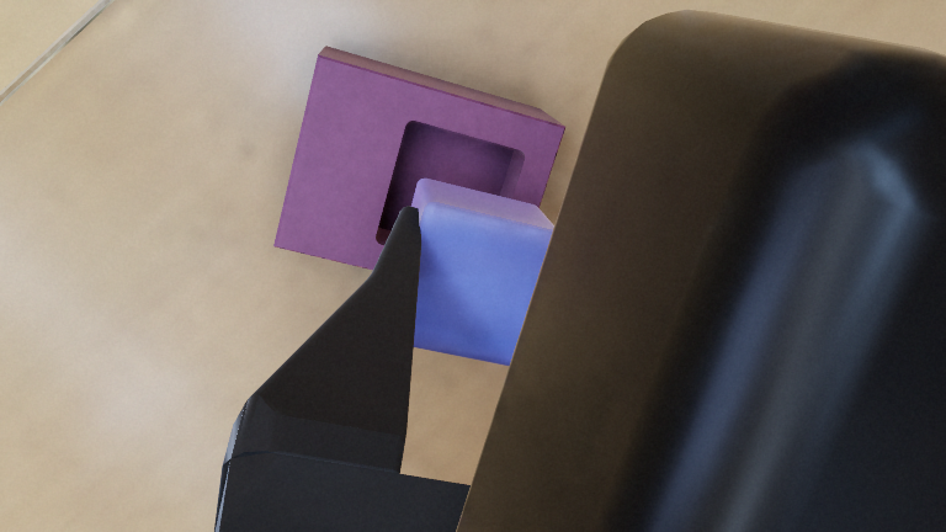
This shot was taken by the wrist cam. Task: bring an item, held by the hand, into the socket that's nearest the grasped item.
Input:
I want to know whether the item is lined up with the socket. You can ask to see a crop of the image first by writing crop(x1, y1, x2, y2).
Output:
crop(290, 50, 600, 360)
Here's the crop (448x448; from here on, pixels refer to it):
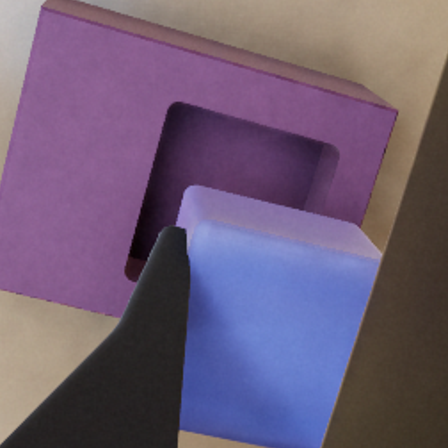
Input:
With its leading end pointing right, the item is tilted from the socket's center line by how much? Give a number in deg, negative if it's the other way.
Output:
-1
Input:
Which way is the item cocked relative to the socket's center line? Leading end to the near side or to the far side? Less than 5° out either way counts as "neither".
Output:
neither
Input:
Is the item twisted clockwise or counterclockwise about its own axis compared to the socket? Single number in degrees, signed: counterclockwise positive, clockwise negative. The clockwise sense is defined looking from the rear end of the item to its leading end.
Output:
+1
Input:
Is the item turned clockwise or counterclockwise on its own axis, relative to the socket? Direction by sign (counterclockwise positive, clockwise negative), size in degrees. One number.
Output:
+1
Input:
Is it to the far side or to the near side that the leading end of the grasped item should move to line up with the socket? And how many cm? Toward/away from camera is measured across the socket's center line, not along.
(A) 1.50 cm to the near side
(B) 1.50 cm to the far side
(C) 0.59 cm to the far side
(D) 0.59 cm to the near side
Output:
D
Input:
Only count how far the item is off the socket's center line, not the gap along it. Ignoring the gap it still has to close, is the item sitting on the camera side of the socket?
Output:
No
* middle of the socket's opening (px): [231, 213]
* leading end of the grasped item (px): [249, 292]
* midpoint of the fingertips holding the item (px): [267, 277]
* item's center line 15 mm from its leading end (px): [261, 322]
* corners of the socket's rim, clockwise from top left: [170, 98], [343, 147], [288, 320], [121, 279]
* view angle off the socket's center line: 15°
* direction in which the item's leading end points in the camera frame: [-0.13, -0.30, 0.94]
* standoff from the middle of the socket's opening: 2.72 cm
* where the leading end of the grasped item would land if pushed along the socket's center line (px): [233, 246]
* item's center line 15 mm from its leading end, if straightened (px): [260, 324]
